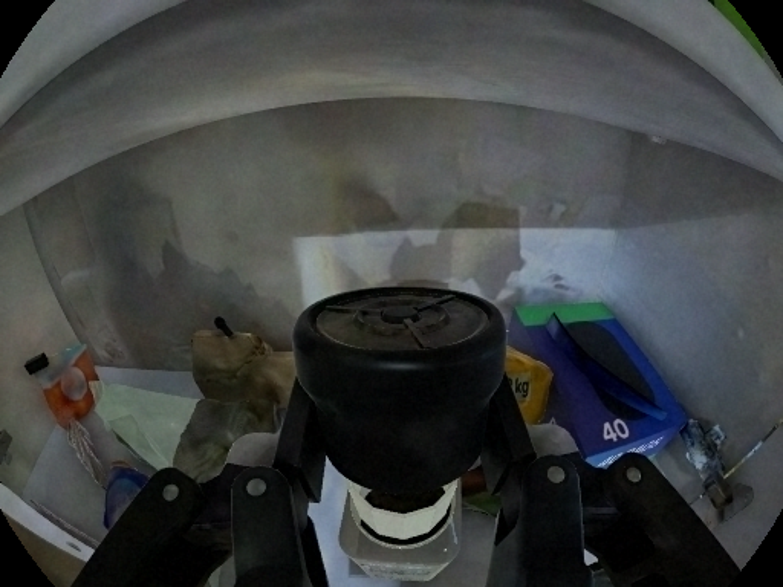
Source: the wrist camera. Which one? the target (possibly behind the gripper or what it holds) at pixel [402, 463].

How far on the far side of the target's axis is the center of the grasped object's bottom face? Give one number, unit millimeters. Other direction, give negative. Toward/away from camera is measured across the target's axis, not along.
-1
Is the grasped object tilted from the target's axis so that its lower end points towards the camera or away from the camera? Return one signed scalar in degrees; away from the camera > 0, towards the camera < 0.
-17
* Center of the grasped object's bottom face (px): (403, 433)
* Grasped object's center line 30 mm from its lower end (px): (401, 342)
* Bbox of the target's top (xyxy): [343, 417, 460, 516]
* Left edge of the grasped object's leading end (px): (325, 432)
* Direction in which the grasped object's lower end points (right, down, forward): [0.03, 0.96, 0.26]
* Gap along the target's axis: 22 mm
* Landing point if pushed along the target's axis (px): (403, 465)
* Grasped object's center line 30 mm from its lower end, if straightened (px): (403, 363)
